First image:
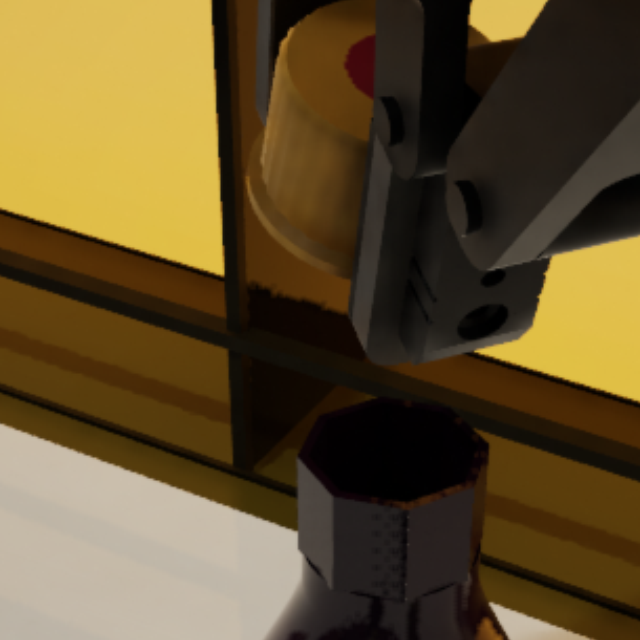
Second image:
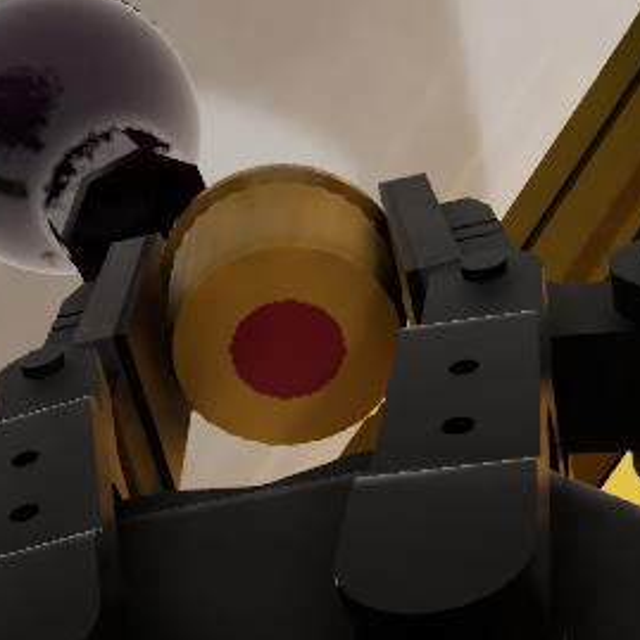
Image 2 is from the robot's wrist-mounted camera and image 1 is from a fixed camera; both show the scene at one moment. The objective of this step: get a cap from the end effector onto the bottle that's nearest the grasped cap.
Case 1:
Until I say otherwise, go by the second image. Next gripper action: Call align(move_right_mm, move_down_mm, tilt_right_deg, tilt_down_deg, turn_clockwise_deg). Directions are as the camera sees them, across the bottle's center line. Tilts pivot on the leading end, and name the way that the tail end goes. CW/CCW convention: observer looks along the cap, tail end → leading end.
align(-11.4, 1.8, 18, -7, 0)
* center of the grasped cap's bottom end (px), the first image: (374,191)
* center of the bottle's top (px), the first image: (394,449)
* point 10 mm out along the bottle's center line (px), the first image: (396,388)
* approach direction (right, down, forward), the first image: [-0.04, 0.83, 0.56]
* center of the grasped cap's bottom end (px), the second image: (281,276)
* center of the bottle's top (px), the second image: (142,228)
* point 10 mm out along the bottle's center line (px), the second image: (158,246)
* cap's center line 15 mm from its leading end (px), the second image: (286,330)
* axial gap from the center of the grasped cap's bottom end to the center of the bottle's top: 33.3 mm
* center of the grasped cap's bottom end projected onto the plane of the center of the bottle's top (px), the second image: (210,210)
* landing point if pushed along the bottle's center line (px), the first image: (370,402)
